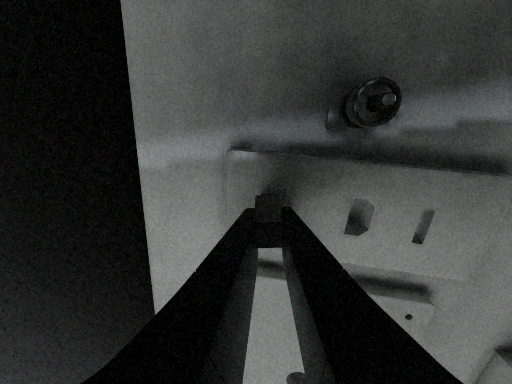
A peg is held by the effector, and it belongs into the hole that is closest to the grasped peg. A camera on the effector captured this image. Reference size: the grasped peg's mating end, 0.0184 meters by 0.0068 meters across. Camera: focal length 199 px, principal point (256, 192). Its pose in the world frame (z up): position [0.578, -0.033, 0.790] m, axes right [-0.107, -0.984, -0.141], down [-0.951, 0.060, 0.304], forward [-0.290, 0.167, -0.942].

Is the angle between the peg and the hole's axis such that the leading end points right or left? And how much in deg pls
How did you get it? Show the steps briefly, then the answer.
Leading end at (269, 212)
20 mm back along its center line: (268, 228)
If it were straight, that would be at (265, 233)
The difference has a component of 2.9 px right
At about 2.68 px/mm, that's 2.9 / 2.68 = 1.1 mm
Its rear end leans asin(1.1 / 20) = 3° that way, so its leading end points left
Final answer: 3 deg left
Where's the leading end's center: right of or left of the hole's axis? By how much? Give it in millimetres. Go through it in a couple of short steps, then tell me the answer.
Leading end at (269, 212), hole at (277, 207)
Gap along the axis ≈ 1.2 mm
Pushed straight in, it lands at (269, 211)
Its miss has a component of 6.9 px left
Scale that way ≈ 2.12 px/mm
Offset = 6.9 / 2.12 = 3.3 mm
Final answer: 3.3 mm left
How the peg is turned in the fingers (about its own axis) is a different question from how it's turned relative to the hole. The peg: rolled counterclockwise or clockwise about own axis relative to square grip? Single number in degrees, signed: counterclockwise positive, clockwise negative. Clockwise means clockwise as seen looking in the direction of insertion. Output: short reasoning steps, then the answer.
Across its leading end, its midline runs from (262, 212) to (276, 211)
Square in the fingers, that would run from (262, 212) to (276, 211)
So it's rolled about 0°
Final answer: 0
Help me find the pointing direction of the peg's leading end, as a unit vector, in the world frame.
[-0.09, 0.08, -0.99]
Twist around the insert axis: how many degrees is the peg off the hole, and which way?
9°, counterclockwise
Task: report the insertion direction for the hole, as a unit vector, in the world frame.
[0.00, 0.00, -1.00]
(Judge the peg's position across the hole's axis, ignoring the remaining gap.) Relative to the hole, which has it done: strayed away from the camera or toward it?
away
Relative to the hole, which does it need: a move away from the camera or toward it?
toward
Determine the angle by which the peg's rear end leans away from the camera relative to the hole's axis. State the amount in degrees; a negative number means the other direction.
-6
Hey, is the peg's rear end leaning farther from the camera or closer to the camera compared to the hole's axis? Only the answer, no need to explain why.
Closer
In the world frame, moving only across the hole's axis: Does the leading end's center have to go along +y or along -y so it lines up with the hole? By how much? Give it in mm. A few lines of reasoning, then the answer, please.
Move right ≈ 3.3 mm, along [-0.22, -0.98, 0.00]
Move farther from the camera ≈ -2.6 mm, along [-0.98, 0.22, 0.00]
y: 3.3 × -0.98 + -2.6 × 0.22 = -3.8 mm
Final answer: 3.8 mm -y
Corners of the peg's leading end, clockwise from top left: (260, 193), (275, 192), (277, 230), (263, 230)
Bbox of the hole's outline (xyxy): [267, 186, 287, 226]
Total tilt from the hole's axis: 7 deg
